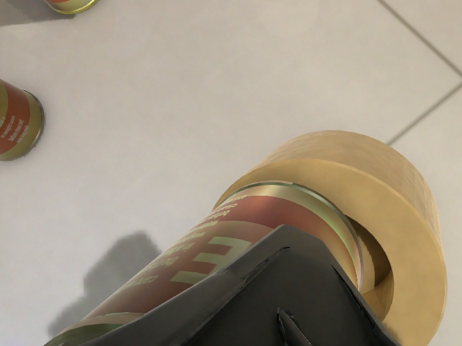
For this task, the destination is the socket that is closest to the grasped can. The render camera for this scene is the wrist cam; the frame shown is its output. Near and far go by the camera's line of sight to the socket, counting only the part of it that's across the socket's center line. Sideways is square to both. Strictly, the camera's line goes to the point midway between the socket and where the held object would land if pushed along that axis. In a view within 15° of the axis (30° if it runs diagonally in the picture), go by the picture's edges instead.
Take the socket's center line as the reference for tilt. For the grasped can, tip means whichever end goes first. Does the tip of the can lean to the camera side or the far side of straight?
It leans to the far side, by 3.9°.
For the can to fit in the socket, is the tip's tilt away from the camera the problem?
Yes
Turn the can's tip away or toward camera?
toward
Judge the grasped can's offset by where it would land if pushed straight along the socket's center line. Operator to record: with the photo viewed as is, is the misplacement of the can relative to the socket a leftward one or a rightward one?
Leftward
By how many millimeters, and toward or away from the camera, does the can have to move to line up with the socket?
9 mm away from the camera.
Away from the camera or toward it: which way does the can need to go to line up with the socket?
away
